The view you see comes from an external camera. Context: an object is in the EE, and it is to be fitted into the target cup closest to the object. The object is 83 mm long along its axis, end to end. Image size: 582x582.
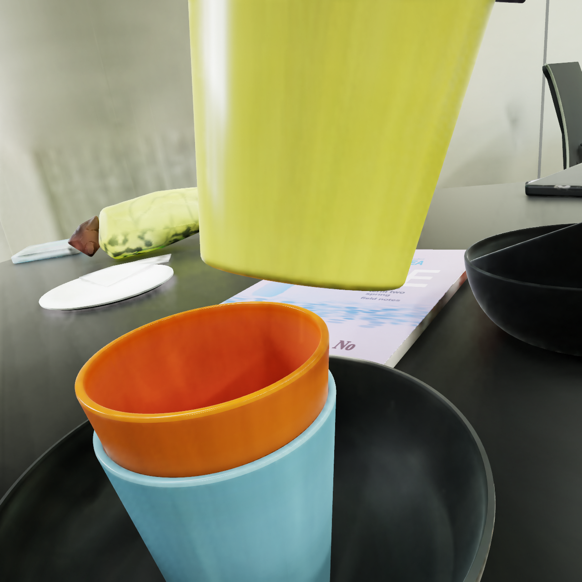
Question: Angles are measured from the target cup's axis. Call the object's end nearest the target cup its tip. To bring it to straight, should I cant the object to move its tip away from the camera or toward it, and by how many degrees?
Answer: Tip away from the camera, 8°

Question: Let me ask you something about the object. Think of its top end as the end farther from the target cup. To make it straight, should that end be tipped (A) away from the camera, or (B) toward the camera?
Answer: B

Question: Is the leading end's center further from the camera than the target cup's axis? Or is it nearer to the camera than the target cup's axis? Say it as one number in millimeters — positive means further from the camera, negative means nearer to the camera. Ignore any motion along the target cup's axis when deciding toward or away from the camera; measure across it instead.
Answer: -16.3

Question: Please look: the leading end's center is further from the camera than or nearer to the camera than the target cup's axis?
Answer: Nearer

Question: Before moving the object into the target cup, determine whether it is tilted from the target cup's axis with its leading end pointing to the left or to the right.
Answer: Left

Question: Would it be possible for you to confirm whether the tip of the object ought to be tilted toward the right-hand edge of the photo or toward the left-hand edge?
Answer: It ought to be tilted toward the right-hand edge.
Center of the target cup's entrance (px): [205, 345]
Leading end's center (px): [301, 273]
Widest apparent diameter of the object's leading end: 204 px
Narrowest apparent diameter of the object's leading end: 23 px
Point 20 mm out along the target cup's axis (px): [192, 285]
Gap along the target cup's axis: 22.6 mm
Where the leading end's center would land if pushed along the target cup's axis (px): [312, 347]
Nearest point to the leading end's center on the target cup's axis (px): [190, 277]
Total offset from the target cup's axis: 35.4 mm
